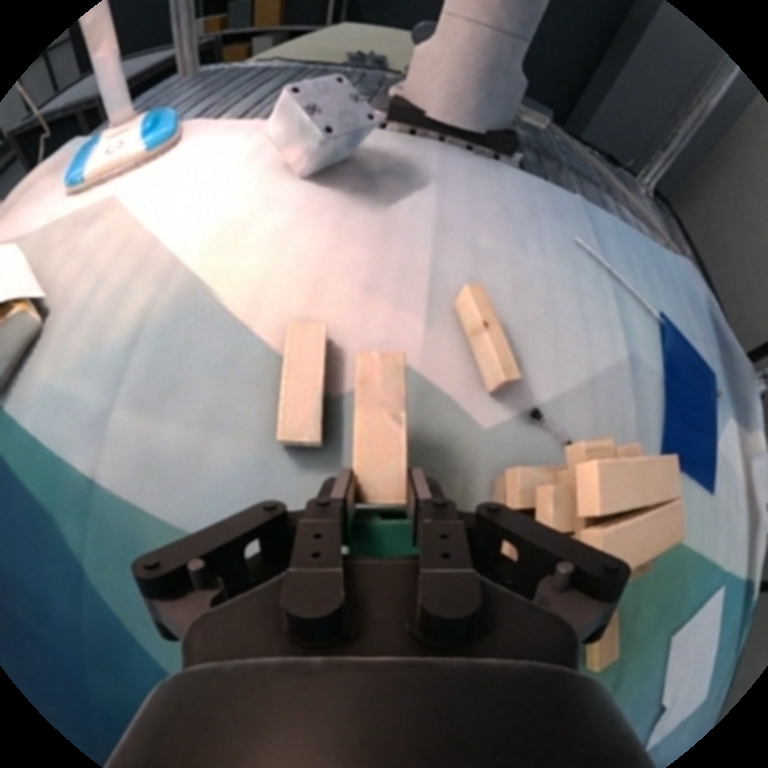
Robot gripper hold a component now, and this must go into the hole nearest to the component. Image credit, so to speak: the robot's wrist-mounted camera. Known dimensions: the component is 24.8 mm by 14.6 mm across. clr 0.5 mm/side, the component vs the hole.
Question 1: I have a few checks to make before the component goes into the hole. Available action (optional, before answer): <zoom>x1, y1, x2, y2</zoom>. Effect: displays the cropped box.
<zoom>240, 290, 520, 570</zoom>
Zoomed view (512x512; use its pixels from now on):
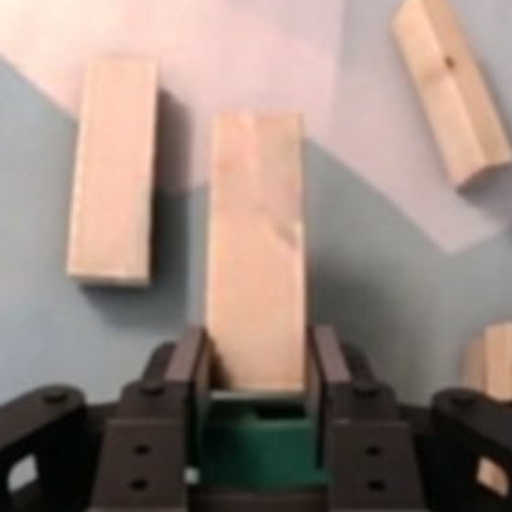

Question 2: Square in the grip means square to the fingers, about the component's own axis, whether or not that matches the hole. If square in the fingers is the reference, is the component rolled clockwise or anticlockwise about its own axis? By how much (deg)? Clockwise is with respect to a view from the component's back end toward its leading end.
5° clockwise

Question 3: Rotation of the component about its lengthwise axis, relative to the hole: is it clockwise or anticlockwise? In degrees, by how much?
13° clockwise

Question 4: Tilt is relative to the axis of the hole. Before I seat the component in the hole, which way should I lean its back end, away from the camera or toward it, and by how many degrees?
Toward the camera, by 11 degrees.

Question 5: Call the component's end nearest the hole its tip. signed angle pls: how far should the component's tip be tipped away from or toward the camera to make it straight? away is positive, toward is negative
+11°

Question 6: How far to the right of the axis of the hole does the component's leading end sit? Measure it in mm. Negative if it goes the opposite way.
-12

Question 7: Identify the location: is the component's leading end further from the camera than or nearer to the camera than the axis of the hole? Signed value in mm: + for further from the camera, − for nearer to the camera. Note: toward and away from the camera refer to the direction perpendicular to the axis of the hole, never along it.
+2

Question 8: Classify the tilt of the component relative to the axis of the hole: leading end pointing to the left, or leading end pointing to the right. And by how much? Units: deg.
1° right

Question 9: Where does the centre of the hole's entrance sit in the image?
(305, 411)

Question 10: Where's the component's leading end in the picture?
(257, 391)

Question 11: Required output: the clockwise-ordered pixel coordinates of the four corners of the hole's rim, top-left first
(250, 406), (344, 403), (363, 416), (259, 420)

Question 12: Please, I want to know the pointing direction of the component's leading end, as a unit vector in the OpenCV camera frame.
[-0.01, 0.94, -0.35]

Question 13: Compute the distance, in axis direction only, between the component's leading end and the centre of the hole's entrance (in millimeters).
5

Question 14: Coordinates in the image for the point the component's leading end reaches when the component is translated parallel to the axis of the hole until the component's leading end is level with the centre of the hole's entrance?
(256, 409)
